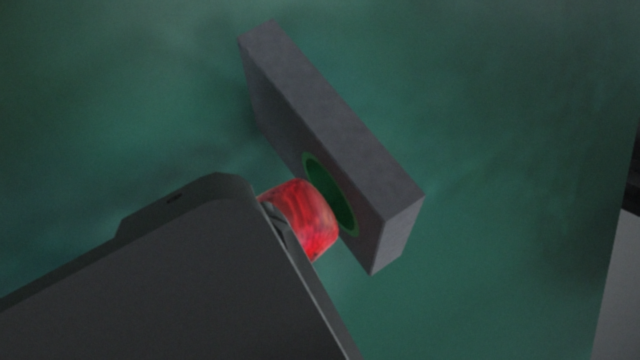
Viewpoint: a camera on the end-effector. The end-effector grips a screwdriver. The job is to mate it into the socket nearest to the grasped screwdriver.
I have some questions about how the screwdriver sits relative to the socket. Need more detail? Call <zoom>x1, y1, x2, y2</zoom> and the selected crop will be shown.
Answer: <zoom>260, 140, 400, 280</zoom>
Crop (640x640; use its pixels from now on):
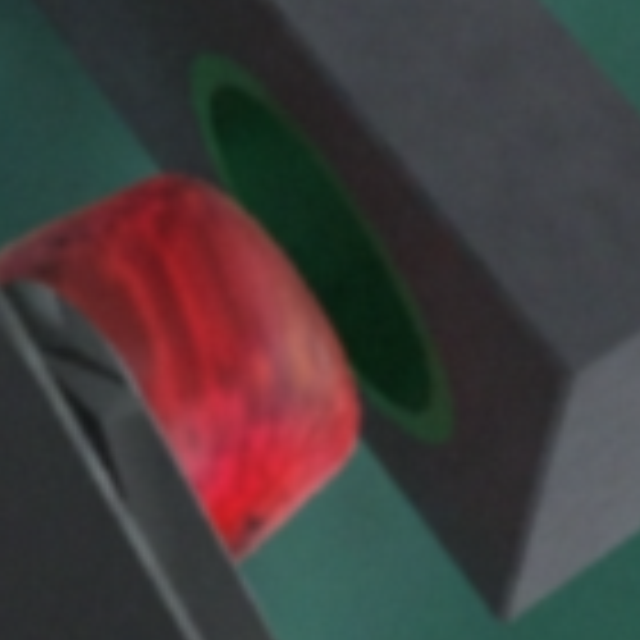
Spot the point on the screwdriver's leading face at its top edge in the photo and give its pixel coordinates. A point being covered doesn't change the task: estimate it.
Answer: (178, 167)
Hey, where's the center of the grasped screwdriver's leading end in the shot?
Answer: (269, 304)
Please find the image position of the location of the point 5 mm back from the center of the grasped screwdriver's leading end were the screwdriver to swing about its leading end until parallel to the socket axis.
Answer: (216, 339)
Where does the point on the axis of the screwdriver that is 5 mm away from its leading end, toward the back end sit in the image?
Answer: (218, 339)
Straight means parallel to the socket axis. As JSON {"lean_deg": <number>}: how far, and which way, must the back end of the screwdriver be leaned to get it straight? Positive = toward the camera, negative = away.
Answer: {"lean_deg": -5}
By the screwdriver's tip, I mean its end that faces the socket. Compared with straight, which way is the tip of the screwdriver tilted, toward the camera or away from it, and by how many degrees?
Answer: Away from the camera, 5°
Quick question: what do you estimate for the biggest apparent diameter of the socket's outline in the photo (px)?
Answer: 385 px
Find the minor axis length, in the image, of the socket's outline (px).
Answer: 93 px
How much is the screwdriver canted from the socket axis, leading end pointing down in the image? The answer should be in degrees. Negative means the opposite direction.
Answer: -1
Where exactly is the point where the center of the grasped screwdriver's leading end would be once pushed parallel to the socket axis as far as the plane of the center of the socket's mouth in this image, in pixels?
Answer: (347, 254)
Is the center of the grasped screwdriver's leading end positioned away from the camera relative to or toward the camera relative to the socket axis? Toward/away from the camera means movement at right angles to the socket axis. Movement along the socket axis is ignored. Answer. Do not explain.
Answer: Toward
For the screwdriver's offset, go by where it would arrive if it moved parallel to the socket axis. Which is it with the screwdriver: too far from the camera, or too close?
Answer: Too close to the camera, 7.5 mm.
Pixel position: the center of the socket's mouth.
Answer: (317, 250)
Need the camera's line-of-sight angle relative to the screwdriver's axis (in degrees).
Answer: 73°
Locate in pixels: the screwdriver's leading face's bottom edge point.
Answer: (362, 442)
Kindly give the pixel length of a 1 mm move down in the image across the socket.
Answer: 12.3
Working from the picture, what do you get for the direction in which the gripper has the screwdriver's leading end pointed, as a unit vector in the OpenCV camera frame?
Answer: [0.79, -0.52, 0.32]
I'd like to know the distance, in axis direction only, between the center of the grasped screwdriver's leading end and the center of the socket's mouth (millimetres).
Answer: 7.4 mm
